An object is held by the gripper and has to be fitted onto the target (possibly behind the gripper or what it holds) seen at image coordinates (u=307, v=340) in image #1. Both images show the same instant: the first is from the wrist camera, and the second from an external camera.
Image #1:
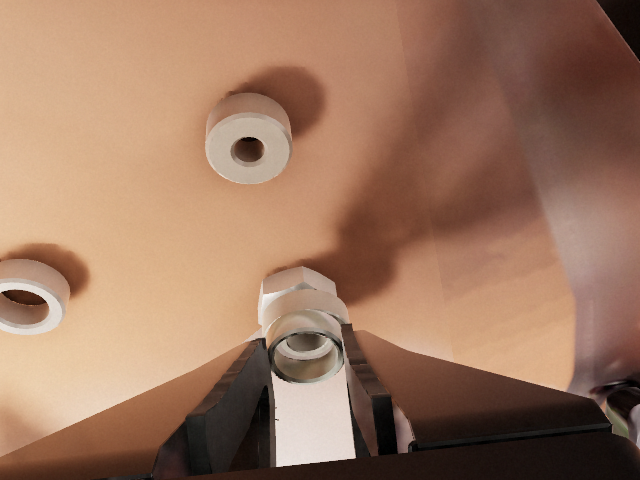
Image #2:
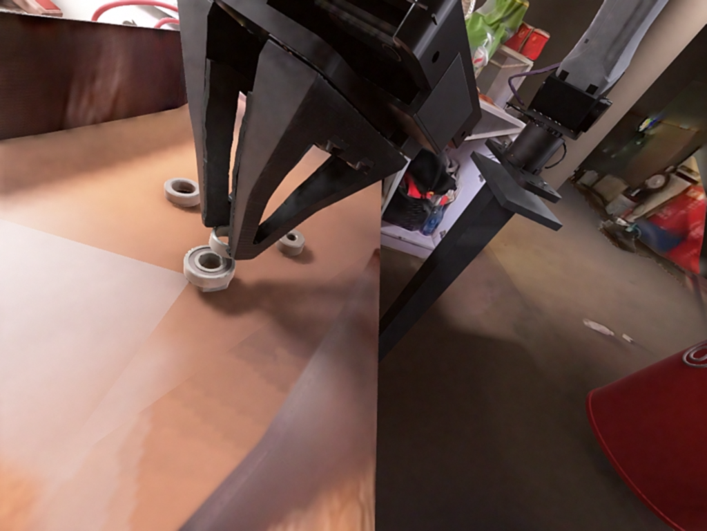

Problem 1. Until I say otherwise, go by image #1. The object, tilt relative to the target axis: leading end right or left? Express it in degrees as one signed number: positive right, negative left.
1
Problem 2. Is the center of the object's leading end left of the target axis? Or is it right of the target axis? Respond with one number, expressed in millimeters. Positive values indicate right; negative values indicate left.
-0.5
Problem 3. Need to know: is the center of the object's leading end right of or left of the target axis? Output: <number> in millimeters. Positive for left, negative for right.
0.5
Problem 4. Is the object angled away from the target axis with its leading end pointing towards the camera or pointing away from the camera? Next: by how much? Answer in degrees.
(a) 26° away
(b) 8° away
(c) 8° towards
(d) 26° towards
b
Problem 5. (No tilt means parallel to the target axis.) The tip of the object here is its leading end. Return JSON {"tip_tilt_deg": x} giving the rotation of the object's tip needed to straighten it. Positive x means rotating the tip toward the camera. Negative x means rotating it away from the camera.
{"tip_tilt_deg": 8}
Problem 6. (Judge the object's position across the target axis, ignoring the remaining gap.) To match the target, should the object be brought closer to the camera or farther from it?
Farther
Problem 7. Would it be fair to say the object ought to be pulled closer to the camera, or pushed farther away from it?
pushed
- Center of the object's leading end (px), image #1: [304, 337]
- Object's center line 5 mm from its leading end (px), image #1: [305, 352]
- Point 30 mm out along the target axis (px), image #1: [317, 452]
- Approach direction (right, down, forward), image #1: [-0.08, -0.68, 0.73]
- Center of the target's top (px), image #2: [210, 260]
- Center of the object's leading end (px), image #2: [229, 246]
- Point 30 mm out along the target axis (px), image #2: [215, 207]
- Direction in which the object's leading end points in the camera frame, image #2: [-0.46, 0.72, 0.51]
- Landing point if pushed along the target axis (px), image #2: [227, 255]
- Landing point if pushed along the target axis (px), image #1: [303, 318]
